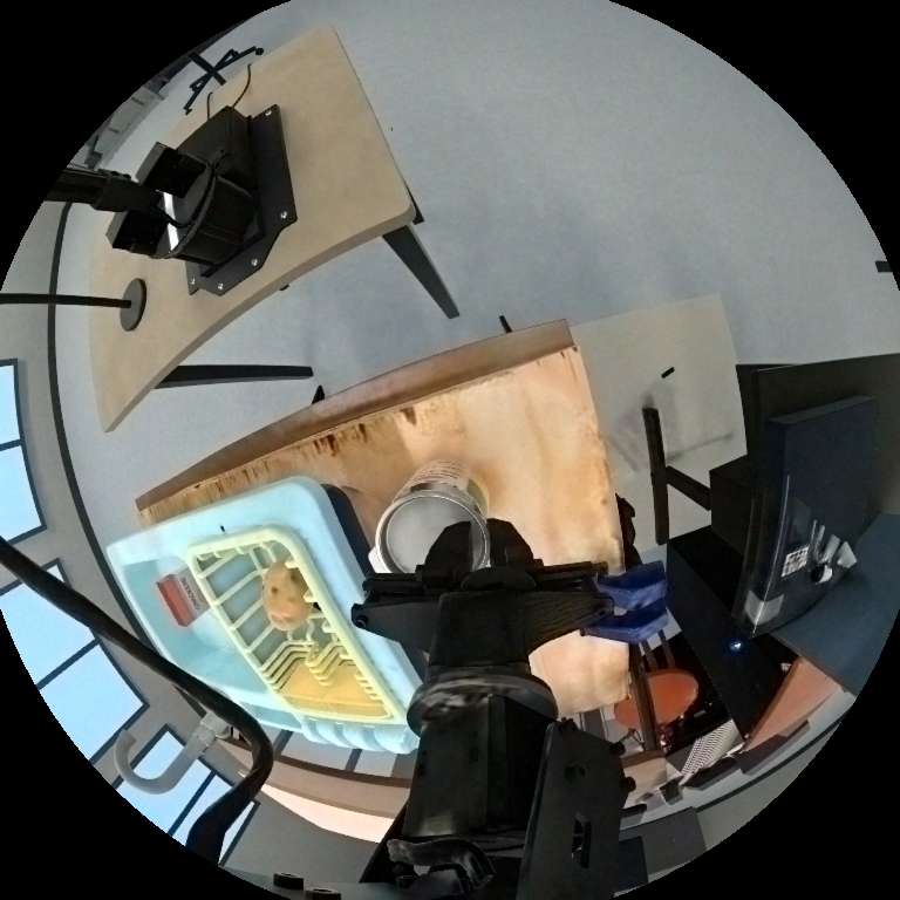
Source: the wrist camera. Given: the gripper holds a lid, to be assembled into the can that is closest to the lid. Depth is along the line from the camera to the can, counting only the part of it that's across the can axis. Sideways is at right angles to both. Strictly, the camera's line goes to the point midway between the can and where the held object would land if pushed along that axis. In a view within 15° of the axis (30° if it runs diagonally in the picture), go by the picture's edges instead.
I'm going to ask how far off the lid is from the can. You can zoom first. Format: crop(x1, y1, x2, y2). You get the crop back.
crop(320, 450, 490, 620)
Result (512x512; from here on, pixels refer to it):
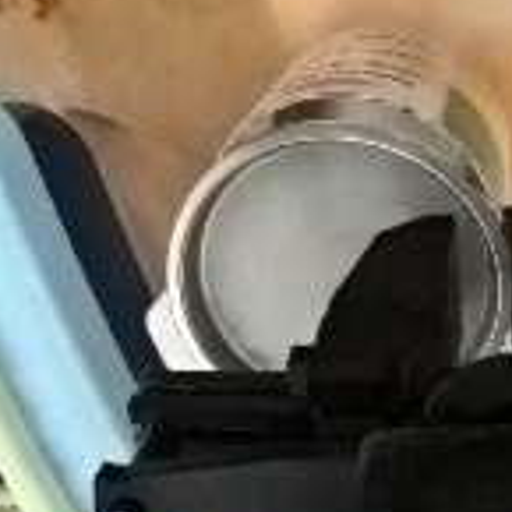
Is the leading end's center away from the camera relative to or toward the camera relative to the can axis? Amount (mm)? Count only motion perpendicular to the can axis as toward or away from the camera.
away, 1.0 mm
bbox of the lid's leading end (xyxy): [198, 132, 491, 400]
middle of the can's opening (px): (347, 237)
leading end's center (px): (342, 273)
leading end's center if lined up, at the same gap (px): (335, 265)
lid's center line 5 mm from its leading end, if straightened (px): (337, 286)
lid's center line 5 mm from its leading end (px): (338, 284)
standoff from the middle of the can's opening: 12.0 mm
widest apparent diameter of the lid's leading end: 296 px
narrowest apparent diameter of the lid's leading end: 265 px
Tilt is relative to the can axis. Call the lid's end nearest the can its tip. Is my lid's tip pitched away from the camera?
Yes.
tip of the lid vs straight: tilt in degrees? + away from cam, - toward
+6°
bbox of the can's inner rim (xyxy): [206, 96, 495, 362]
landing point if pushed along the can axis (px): (354, 245)
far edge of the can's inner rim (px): (300, 350)
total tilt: 6°
